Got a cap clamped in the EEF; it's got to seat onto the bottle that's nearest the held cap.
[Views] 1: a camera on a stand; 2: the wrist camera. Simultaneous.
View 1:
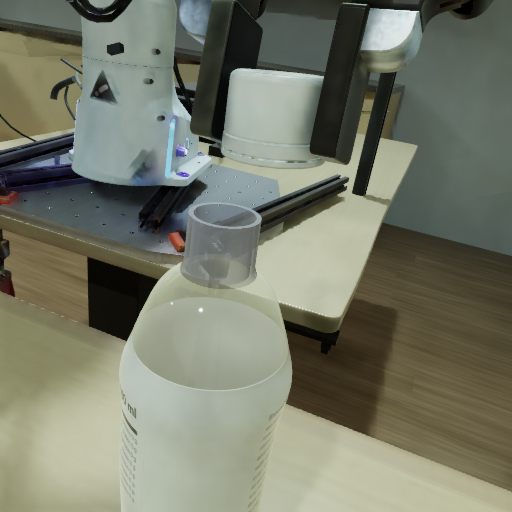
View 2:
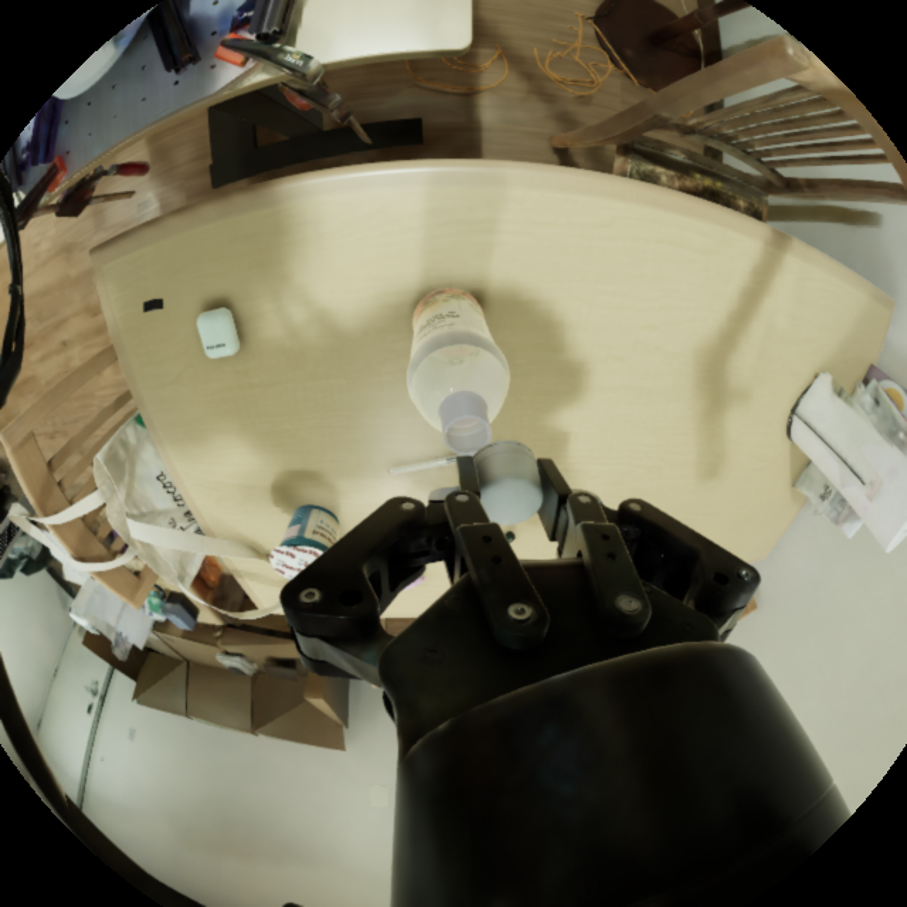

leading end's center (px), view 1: [273, 156]
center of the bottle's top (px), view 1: [225, 214]
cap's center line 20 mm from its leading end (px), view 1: [280, 87]
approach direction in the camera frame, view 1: [-0.14, 0.90, 0.42]
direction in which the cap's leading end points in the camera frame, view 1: [-0.09, 0.90, 0.42]
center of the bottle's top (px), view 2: [467, 436]
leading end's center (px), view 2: [502, 466]
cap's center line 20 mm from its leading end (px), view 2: [507, 496]
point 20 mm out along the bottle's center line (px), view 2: [471, 460]
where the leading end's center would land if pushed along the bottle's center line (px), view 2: [494, 437]
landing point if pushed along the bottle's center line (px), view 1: [262, 226]
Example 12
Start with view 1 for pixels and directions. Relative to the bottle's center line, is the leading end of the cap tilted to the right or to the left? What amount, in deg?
right, 3°
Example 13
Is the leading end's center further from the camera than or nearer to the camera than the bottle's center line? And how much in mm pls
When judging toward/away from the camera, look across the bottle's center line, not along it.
nearer, 6 mm
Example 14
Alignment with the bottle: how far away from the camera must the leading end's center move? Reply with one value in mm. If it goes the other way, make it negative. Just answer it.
6
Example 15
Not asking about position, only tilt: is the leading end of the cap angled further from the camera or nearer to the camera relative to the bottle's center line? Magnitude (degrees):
0°
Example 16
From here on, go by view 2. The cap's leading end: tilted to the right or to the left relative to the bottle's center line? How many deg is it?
right, 3°
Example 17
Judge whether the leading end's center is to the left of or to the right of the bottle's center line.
right
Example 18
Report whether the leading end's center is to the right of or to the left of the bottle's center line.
right
